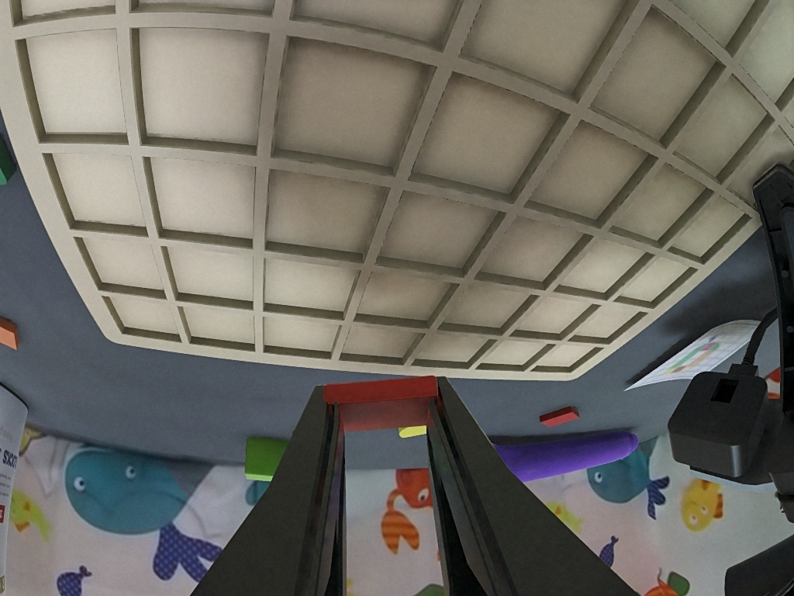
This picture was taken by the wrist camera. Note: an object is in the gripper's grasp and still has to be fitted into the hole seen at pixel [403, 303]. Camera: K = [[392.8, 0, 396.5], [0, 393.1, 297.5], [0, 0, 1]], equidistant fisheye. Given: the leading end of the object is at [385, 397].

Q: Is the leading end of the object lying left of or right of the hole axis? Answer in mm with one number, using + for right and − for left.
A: -7
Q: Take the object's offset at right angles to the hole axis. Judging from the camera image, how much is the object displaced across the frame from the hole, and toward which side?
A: 7 mm toward the left
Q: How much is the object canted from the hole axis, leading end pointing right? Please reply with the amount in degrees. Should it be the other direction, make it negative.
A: 0
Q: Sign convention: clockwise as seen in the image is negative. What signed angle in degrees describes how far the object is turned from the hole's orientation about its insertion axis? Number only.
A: 22
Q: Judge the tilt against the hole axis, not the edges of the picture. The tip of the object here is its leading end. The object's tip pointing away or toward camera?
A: toward
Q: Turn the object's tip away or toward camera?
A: away
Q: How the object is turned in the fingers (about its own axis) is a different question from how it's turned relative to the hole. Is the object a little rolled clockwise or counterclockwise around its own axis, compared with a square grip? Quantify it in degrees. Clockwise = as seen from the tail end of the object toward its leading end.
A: 7 degrees counterclockwise
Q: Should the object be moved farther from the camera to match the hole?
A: Yes
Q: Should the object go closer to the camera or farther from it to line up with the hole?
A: Farther
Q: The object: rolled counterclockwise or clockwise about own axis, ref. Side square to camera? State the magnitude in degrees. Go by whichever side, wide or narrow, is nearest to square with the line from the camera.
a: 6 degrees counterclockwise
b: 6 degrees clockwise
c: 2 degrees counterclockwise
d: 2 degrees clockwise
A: a
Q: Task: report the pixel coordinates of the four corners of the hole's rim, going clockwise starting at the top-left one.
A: [372, 272], [459, 284], [428, 329], [353, 321]
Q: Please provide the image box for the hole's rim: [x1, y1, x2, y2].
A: [353, 272, 459, 329]
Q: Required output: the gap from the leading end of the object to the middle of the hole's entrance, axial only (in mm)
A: 34
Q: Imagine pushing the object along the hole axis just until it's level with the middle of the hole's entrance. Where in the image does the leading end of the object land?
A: [380, 287]
